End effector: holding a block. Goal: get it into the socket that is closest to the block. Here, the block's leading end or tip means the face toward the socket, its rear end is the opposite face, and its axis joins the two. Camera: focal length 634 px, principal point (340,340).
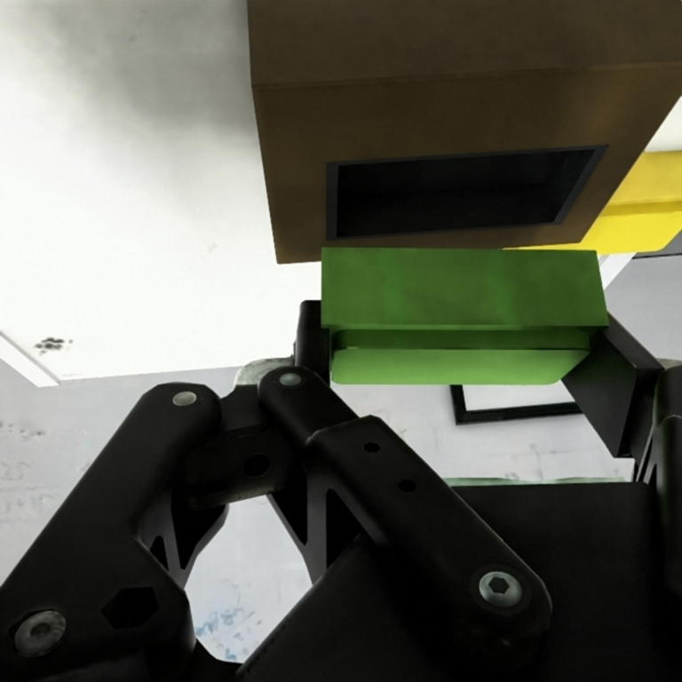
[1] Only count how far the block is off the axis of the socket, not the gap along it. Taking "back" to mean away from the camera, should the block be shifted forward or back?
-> back
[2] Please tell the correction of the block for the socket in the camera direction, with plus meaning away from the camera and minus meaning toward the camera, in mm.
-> +2.1 mm
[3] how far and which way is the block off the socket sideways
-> 6.3 mm left
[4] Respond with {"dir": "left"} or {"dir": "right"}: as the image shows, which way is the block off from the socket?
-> {"dir": "left"}
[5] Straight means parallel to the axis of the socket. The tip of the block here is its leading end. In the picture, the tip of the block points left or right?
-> right
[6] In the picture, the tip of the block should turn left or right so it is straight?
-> left
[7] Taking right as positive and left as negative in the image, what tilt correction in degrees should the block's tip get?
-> -5°
